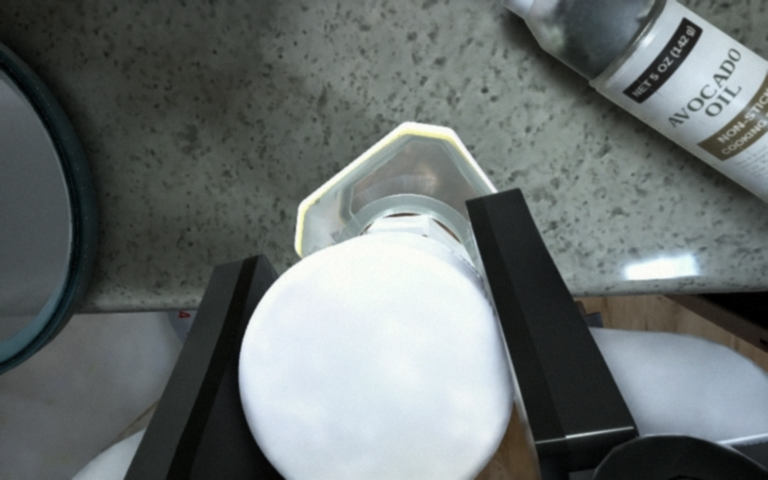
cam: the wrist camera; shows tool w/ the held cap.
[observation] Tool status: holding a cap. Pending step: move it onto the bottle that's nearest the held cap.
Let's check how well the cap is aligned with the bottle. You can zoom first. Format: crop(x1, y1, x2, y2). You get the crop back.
crop(200, 140, 540, 480)
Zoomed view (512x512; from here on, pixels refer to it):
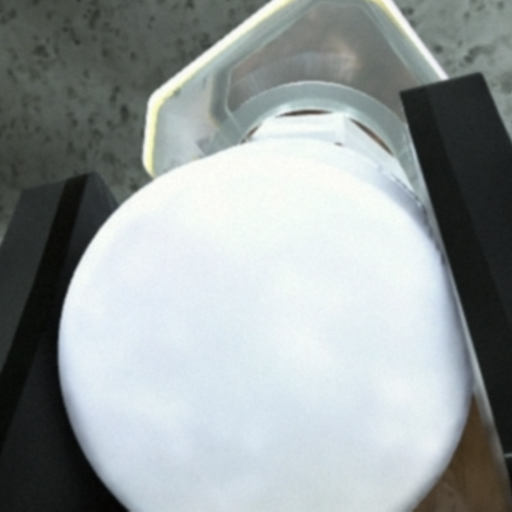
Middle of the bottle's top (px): [305, 240]
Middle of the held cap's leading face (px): [292, 292]
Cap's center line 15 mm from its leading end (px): [269, 335]
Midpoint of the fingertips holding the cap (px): [273, 200]
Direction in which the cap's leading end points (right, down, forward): [0.14, -0.03, 0.99]
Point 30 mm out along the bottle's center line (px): [285, 363]
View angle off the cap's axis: 15°
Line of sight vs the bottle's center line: 17°
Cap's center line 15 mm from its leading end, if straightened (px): [279, 361]
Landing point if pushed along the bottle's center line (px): [297, 263]
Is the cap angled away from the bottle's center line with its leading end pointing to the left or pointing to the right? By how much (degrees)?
4° right
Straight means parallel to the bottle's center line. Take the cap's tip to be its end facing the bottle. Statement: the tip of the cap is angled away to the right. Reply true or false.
true
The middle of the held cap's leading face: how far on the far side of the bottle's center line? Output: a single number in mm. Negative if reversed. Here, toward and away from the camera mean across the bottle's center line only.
3
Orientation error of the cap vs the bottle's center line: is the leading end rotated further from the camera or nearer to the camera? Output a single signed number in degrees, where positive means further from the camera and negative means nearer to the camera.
7
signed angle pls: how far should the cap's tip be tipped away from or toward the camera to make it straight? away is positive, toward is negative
-7°
